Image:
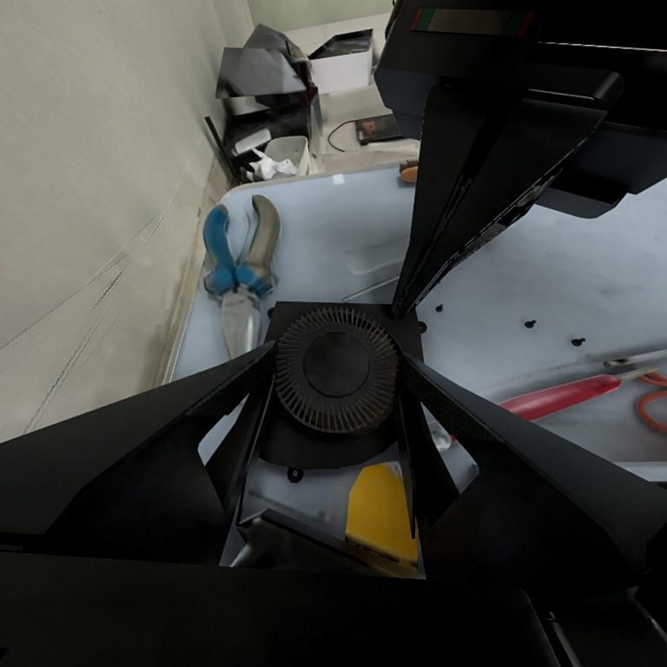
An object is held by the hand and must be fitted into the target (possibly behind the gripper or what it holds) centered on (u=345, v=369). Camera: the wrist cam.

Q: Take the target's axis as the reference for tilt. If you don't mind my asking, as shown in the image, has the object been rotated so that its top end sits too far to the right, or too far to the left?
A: Its top end sits 8° too far to the right.
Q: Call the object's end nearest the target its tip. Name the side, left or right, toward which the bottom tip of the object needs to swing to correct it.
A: right
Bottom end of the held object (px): (335, 365)
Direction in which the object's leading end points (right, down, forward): [-0.05, 0.38, 0.92]
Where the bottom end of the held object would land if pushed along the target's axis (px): (337, 369)
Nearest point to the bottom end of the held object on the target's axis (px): (344, 364)
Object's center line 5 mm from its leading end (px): (336, 362)
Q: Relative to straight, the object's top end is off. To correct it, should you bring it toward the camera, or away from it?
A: away
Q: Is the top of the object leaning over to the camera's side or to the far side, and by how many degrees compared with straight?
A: To the camera's side, 4 degrees.
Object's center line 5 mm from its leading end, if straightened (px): (334, 362)
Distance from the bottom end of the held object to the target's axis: 4 mm
